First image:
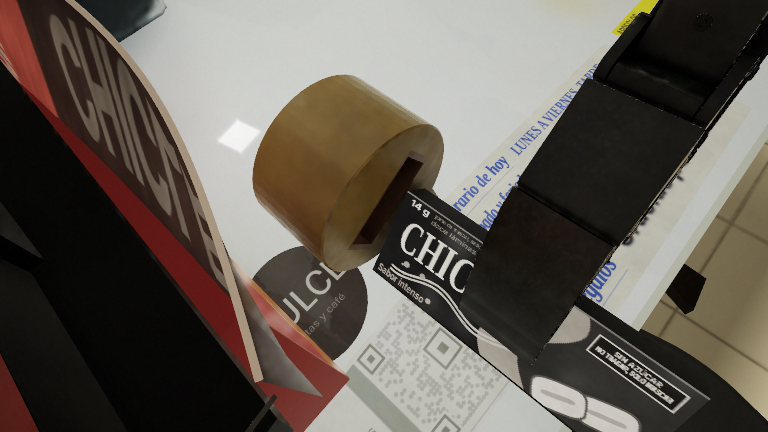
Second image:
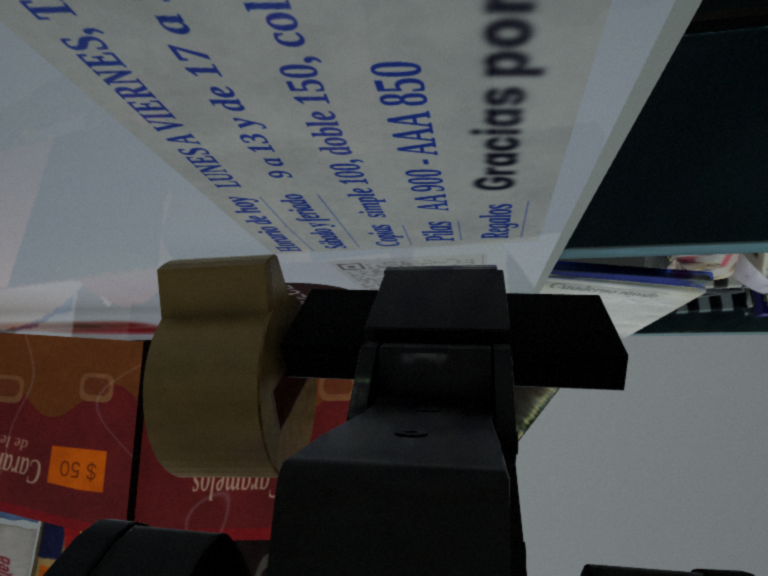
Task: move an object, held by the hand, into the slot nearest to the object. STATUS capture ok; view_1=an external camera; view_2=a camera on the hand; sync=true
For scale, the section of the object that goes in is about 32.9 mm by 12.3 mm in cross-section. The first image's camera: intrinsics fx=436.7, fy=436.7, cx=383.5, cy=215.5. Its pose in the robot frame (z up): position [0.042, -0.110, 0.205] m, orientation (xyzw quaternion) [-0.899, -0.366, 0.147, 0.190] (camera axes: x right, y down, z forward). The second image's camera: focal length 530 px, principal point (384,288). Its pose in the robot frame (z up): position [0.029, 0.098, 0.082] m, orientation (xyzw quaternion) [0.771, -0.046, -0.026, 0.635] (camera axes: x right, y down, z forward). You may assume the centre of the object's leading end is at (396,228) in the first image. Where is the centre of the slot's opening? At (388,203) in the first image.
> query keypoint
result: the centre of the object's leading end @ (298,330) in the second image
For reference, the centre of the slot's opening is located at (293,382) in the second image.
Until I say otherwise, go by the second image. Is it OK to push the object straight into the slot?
No. Tilt the object's tail end 3.4° up in the image, pivoting on its leading end. Twist it 11.0° clockwise, as seen from its tail end. Move the object 16.8 mm down in the image and 1.3 mm towards the camera. Then guide it straight in.
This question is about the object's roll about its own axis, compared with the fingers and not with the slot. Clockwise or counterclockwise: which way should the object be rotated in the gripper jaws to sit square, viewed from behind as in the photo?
Clockwise
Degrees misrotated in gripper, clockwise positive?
-9.2°
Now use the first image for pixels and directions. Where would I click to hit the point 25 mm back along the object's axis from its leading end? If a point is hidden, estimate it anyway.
(451,268)
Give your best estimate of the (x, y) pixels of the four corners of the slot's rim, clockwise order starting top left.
(408,156), (423,163), (371,244), (352,244)
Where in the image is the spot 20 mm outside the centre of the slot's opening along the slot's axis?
(434,239)
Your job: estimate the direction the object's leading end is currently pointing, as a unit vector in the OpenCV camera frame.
[-0.72, -0.53, 0.44]
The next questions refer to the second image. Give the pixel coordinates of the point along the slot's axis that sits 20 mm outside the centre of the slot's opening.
(353,381)
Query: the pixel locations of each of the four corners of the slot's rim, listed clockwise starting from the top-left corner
(303,341), (308,375), (280,430), (273,391)
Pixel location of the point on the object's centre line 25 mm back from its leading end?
(373,332)
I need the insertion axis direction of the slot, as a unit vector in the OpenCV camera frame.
[-0.99, 0.05, 0.14]
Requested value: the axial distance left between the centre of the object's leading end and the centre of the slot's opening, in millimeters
1.7
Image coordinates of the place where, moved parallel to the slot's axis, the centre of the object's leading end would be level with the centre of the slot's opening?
(293,330)
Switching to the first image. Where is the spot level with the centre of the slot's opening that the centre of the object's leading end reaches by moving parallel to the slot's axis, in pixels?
(393,225)
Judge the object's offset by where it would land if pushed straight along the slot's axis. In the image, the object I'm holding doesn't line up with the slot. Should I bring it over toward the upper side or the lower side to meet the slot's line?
upper
